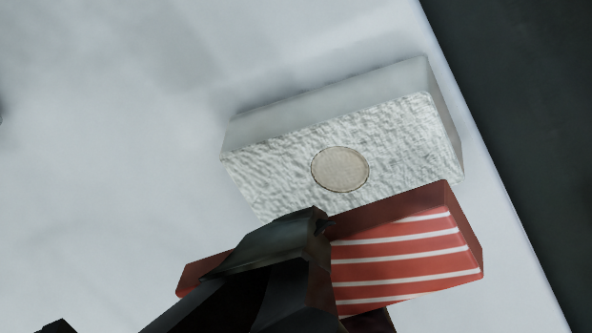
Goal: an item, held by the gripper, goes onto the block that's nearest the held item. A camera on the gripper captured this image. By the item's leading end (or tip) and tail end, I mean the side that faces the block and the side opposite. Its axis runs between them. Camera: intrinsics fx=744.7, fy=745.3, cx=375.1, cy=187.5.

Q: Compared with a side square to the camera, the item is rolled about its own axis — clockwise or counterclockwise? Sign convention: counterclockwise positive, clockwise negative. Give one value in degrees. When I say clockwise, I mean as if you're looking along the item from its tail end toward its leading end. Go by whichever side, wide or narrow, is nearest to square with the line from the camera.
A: 35

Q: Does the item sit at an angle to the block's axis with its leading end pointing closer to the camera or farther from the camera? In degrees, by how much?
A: 1° farther

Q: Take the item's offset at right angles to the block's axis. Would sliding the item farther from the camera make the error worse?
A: No

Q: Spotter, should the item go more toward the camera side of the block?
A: No

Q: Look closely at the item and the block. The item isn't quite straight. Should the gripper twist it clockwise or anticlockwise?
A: clockwise

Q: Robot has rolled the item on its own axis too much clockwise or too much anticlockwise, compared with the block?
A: anticlockwise

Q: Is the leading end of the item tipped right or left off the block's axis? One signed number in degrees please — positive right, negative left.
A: 1

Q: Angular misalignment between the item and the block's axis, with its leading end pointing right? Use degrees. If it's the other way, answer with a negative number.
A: 1

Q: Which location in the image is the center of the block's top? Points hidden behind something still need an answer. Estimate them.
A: (342, 169)

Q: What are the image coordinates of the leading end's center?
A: (329, 256)

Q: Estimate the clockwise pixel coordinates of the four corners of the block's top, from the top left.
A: (216, 155), (427, 88), (466, 183), (270, 238)

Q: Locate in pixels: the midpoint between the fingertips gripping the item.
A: (329, 260)

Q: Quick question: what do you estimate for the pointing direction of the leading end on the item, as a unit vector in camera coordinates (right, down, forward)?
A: [0.06, -0.62, 0.78]

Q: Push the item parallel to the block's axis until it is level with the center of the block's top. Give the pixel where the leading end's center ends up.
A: (343, 144)

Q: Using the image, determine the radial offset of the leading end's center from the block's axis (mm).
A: 10.1
